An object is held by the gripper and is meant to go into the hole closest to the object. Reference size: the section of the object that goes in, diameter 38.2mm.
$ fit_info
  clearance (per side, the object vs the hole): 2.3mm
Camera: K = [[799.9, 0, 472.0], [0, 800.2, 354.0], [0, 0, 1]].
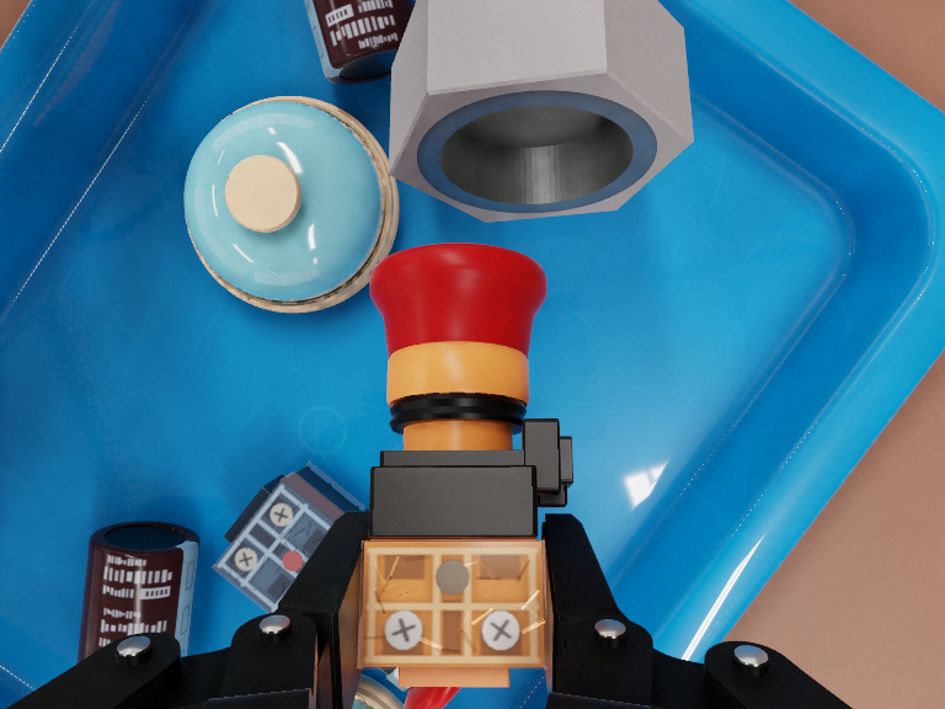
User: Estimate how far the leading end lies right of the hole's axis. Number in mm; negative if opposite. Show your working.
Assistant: Leading end at [458, 269], hole at [535, 160]
Gap along the axis ≈ 25.2 mm
Pushed straight in, it lands at [458, 165]
Its miss has a component of 77.1 px left
Scale that way ≈ 4.45 px/mm
Offset = 77.1 / 4.45 = 17.3 mm
=> -17.3
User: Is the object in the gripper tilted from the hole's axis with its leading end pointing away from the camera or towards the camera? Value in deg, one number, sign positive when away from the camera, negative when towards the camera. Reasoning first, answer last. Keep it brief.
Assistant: If it were straight, the object would be seen about 68° from end-on
It's seen about 69° from end-on
Its rear end leans 69 - 68 = 1° away from the camera, so its leading end points towards the camera
=> -1
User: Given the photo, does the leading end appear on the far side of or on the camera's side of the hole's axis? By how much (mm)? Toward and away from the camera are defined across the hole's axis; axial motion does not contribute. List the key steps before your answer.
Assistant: Leading end at [458, 269], hole at [535, 160]
Gap along the axis ≈ 25.2 mm
Pushed straight in, it lands at [458, 165]
Its miss has a component of 2.8 px away from the camera
Scale that way ≈ 2.24 px/mm
Offset = 2.8 / 2.24 = 1.2 mm
=> 1.2 mm to the far side
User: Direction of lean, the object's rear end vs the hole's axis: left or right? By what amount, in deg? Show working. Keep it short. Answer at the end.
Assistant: Leading end at [458, 269]
50 mm back along its center line: [457, 502]
If it were straight, that would be at [458, 502]
The difference has a component of 1.2 px left
At about 4.98 px/mm, that's 1.2 / 4.98 = 0.2 mm
Its rear end leans asin(0.2 / 50) = 0° that way
=> 0 deg
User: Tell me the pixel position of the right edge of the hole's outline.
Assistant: [632, 158]
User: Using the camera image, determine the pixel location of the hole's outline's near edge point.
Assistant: [539, 105]
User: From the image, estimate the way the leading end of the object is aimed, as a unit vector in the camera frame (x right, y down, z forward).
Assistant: [0.00, -0.97, 0.25]
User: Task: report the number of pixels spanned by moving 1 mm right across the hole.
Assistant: 4.5
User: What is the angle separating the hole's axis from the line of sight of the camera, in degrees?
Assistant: 61
